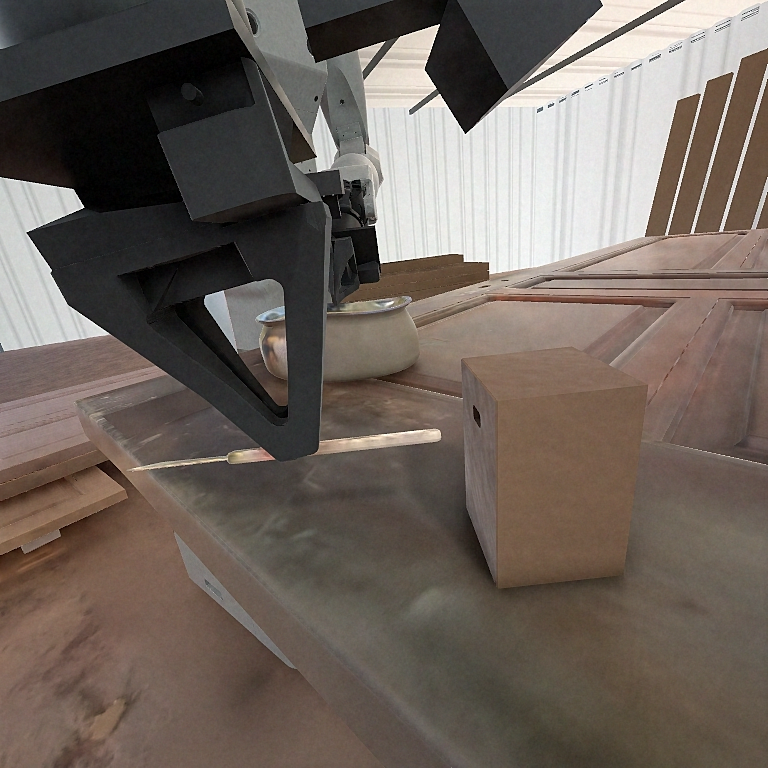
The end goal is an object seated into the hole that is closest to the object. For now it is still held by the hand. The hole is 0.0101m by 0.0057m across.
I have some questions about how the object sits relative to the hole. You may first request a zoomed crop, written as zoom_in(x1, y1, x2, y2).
zoom_in(350, 370, 500, 520)
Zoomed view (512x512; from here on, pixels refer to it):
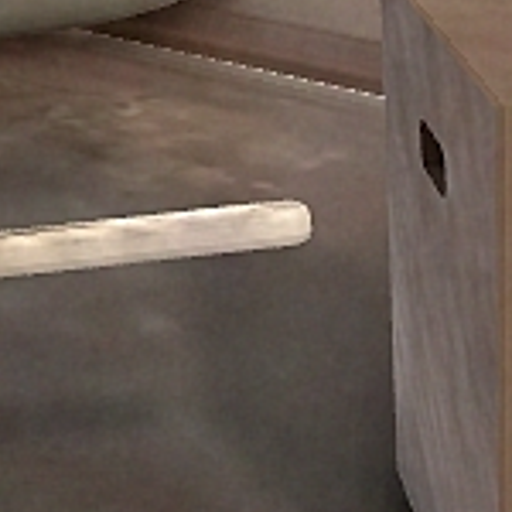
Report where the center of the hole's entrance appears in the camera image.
[432, 158]
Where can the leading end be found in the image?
[309, 220]
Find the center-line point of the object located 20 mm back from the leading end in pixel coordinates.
[117, 241]
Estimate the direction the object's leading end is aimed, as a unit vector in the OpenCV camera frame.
[0.99, -0.11, 0.00]
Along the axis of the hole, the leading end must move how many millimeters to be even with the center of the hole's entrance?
13.1 mm
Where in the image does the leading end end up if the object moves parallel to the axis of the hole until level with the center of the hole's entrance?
[434, 206]
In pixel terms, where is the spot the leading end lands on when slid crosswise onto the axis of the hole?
[306, 171]
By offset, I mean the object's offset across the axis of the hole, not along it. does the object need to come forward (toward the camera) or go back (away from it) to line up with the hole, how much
forward, 2.4 mm
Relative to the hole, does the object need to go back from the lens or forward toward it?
Forward toward the lens, 2.4 mm.
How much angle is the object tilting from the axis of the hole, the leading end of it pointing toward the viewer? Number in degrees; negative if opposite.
0
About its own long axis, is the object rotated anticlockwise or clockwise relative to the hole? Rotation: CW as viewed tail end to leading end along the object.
anticlockwise
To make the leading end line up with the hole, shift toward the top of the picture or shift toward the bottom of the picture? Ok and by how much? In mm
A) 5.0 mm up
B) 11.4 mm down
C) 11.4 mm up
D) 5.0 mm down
A
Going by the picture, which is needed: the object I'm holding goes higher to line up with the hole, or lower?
higher
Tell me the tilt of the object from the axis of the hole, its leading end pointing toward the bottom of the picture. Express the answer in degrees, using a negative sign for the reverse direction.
0
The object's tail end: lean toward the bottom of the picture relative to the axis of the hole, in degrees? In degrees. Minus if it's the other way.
0
